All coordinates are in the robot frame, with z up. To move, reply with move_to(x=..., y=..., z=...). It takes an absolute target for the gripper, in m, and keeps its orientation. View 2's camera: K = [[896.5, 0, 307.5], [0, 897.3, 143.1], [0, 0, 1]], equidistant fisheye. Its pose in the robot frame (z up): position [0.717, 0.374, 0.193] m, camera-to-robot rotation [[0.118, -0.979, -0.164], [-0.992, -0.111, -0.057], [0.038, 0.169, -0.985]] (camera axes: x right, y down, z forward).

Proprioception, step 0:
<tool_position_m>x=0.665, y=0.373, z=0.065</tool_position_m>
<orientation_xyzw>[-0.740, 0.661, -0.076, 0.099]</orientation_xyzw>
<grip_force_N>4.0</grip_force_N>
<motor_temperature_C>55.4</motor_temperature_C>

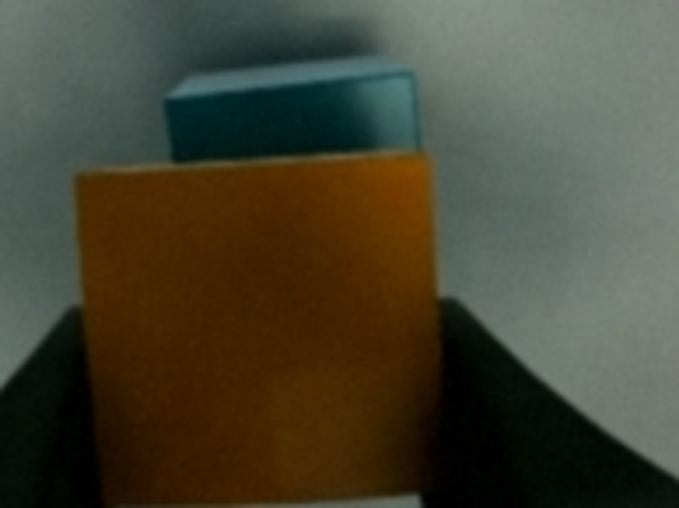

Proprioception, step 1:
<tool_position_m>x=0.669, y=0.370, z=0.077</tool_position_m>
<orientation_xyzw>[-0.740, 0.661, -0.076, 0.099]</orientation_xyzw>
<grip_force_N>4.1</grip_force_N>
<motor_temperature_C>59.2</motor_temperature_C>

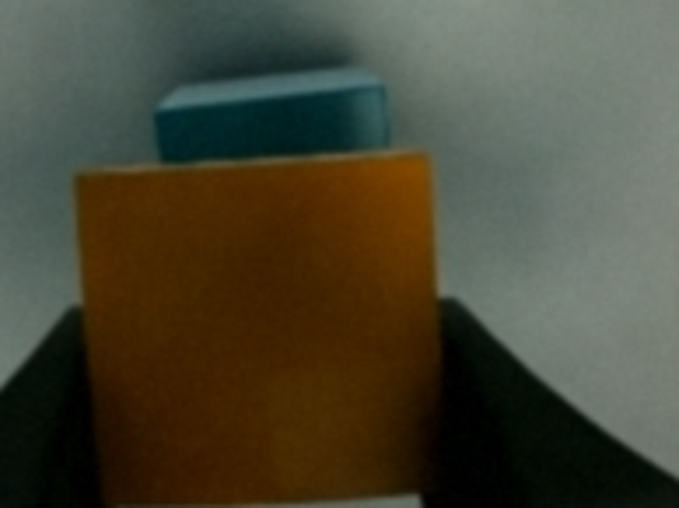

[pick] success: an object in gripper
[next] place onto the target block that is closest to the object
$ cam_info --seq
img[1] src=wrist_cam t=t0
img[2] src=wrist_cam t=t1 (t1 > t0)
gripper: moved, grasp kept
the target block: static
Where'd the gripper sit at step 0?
x=0.665, y=0.373, z=0.065

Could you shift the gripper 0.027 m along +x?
move_to(x=0.696, y=0.370, z=0.077)
